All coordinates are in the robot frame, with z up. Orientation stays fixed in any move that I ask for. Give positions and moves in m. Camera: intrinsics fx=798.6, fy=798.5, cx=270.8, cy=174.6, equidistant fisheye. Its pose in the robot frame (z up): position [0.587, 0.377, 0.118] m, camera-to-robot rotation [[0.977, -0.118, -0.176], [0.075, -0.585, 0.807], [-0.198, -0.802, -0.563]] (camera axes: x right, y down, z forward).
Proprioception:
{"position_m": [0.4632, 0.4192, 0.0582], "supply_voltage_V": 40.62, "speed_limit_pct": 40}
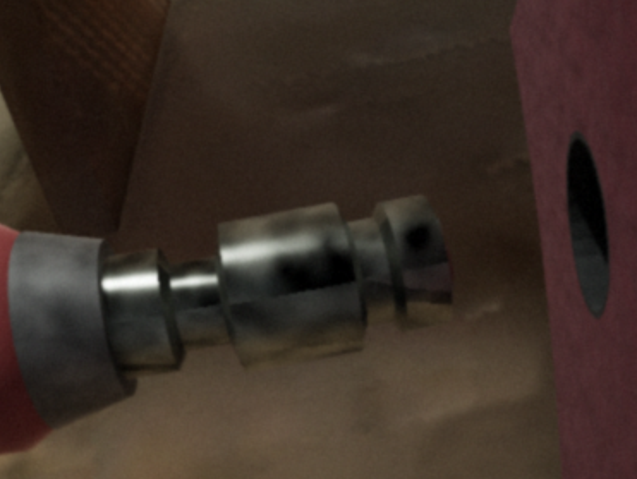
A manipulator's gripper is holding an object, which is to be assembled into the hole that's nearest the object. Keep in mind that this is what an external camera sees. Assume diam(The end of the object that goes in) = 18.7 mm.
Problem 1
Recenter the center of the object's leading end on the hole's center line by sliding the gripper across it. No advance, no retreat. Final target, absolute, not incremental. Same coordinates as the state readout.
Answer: [0.4632, 0.4204, 0.0594]
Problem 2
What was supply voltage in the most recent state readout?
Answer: 40.62 V
